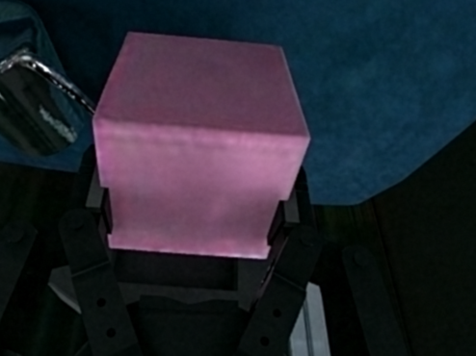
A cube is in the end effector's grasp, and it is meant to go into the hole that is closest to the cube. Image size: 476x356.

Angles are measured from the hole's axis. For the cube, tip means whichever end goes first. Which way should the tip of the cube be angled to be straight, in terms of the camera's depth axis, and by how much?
Away from the camera, 13°
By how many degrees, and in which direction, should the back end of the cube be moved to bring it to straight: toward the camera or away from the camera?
13°, toward the camera
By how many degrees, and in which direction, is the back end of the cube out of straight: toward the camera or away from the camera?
13°, away from the camera
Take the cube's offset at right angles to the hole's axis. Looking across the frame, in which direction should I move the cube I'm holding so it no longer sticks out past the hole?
To the left.
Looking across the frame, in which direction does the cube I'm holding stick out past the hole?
To the right.
